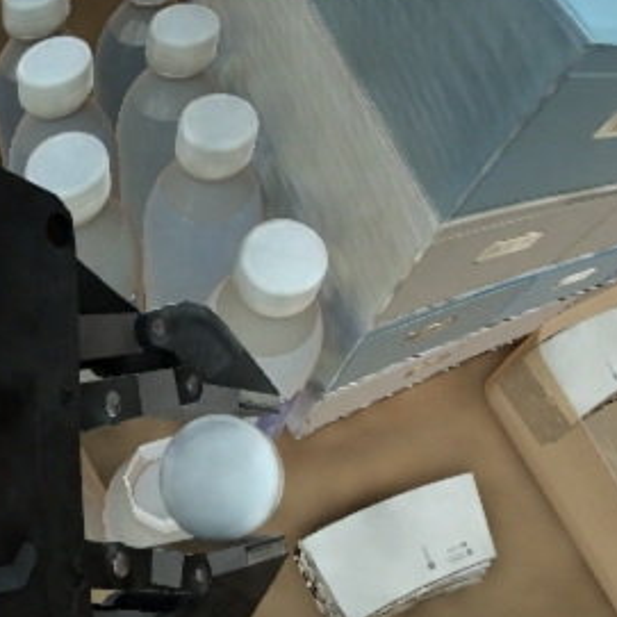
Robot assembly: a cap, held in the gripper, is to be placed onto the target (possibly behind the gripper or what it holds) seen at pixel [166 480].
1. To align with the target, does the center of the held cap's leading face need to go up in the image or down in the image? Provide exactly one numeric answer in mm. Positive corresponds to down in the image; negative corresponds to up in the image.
-1.1
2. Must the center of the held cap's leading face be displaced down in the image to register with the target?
no
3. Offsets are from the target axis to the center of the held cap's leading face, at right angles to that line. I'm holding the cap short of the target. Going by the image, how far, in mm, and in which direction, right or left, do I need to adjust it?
17.5 mm, left
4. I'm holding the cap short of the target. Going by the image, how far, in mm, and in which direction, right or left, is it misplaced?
17.5 mm, right
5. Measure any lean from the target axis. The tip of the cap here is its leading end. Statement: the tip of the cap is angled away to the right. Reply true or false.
true
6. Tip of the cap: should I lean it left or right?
Left.
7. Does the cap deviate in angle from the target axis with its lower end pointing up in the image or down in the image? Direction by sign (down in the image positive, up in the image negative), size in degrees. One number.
-14
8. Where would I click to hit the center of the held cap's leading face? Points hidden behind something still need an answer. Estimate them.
(226, 477)
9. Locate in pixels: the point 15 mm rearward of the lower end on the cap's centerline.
(218, 478)
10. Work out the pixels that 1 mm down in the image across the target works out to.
3.3
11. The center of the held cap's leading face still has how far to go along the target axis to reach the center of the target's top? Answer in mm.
Hard to tell from nearly end-on: probably 14 to 35 mm. A look from the side would help.
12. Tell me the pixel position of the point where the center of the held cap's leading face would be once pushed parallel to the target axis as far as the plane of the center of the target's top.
(222, 491)
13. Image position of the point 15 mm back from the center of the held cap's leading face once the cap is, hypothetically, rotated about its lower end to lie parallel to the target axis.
(230, 464)
